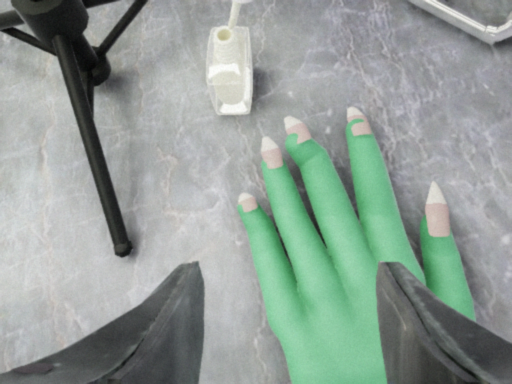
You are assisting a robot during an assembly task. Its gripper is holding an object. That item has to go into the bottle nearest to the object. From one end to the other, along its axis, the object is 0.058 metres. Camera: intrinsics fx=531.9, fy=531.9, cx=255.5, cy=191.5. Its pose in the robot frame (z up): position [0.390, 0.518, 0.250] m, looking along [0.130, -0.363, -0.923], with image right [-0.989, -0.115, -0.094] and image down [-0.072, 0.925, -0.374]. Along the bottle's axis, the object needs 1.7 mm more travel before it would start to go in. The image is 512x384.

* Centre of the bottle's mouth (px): [224, 34]
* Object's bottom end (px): [231, 28]
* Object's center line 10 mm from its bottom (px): [234, 14]
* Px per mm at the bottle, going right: 2.1
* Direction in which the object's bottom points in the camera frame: [-0.19, 0.34, 0.92]
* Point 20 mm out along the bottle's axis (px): [217, 5]
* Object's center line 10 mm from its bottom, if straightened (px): [228, 13]
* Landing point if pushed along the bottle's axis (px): [231, 30]

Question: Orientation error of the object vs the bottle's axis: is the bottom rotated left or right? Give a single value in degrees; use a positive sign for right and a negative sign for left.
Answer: -16

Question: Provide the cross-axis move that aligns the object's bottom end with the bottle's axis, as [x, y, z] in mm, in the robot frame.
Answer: [3.3, 2.5, 0.0]

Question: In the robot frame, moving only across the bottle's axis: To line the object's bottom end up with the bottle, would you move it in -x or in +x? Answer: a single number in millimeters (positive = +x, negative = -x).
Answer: 3.3

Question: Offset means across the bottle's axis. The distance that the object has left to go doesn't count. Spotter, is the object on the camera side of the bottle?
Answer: No

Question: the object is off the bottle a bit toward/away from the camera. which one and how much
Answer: away, 1.4 mm

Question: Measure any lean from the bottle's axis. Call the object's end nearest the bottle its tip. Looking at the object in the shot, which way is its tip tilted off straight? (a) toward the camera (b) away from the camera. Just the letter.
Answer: b

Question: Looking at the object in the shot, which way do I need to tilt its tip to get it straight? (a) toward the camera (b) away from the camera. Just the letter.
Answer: a

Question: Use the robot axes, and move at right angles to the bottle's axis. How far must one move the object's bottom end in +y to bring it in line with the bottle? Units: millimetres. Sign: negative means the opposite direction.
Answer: 2.5

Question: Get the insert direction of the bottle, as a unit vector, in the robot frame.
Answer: [0.00, 0.00, -1.00]
